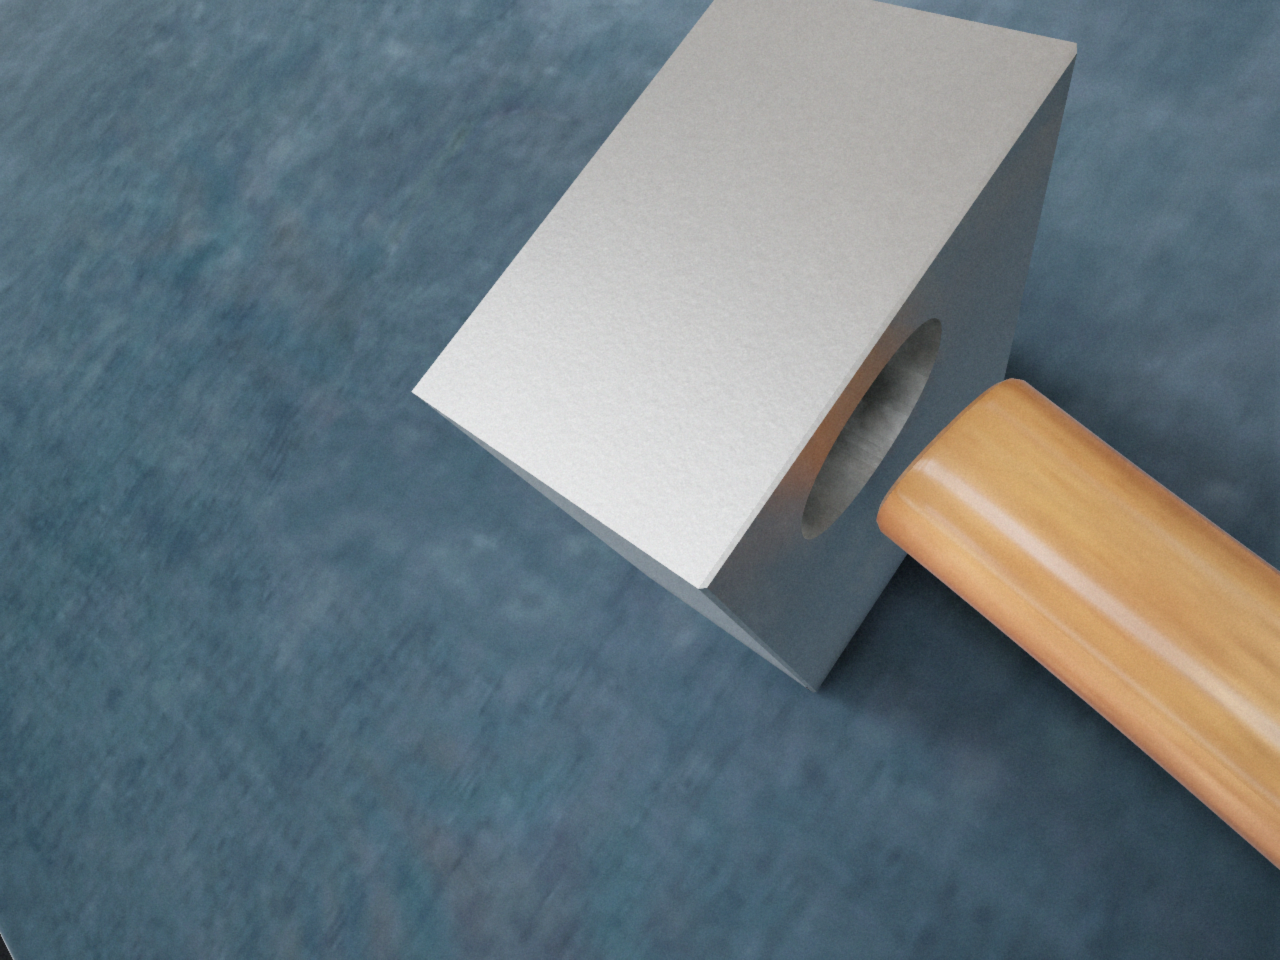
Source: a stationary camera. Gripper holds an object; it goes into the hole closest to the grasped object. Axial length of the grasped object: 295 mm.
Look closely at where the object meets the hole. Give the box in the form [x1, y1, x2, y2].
[570, 170, 1280, 880]
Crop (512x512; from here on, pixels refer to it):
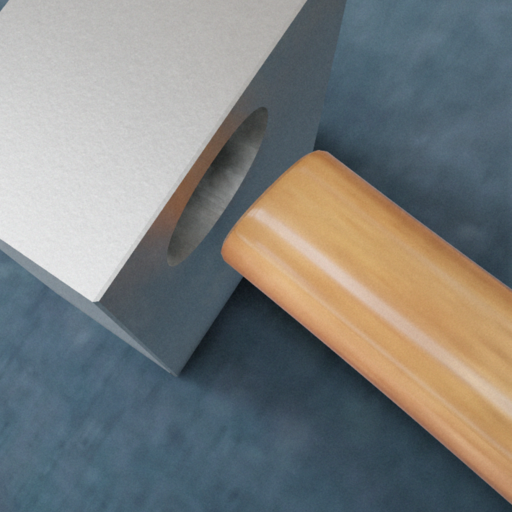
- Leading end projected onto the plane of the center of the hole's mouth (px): (236, 186)
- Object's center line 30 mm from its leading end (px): (406, 309)
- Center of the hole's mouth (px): (218, 189)
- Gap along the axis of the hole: 6.6 mm

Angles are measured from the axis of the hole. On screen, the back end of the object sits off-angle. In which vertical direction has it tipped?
Down

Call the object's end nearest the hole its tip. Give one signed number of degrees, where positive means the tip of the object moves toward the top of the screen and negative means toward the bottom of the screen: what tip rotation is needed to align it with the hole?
-11
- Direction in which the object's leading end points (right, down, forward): [-0.65, -0.64, 0.41]

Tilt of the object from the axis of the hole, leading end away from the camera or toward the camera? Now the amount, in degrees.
0 degrees
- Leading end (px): (266, 201)

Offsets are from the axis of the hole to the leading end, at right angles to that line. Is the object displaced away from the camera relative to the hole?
Yes

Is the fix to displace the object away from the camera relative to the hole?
No
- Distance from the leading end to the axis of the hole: 11.1 mm
